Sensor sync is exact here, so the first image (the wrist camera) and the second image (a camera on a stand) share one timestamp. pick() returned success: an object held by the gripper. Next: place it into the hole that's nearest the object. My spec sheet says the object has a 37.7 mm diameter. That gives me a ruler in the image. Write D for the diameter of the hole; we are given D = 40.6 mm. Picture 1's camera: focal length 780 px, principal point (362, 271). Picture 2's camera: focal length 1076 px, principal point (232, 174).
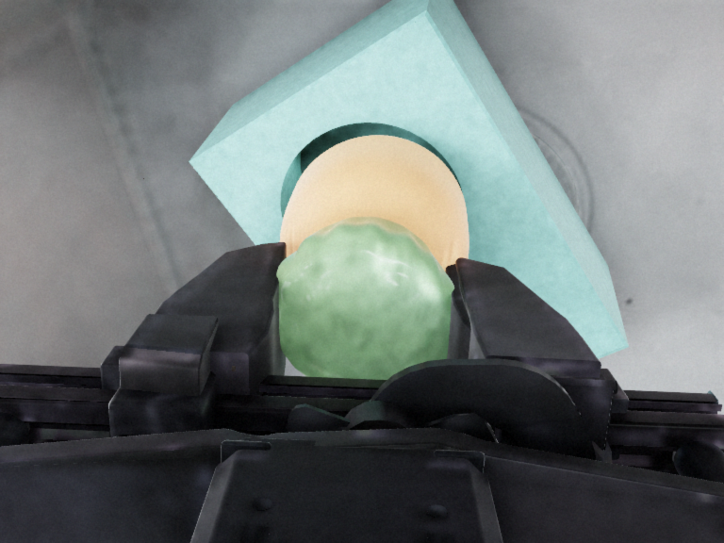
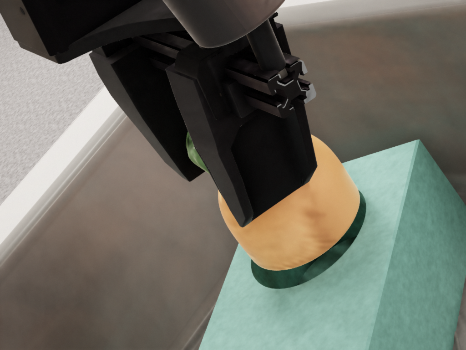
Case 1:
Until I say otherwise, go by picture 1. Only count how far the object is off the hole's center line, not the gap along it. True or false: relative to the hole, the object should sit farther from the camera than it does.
True

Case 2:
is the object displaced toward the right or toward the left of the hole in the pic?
toward the right

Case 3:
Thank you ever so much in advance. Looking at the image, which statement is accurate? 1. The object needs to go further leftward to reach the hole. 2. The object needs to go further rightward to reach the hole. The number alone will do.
1

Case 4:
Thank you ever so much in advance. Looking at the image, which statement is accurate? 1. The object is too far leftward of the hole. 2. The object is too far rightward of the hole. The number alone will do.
2

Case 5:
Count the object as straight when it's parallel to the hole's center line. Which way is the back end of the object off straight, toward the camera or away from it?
Toward the camera, by 3°.

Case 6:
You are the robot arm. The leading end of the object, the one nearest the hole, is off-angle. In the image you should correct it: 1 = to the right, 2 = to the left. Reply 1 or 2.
1
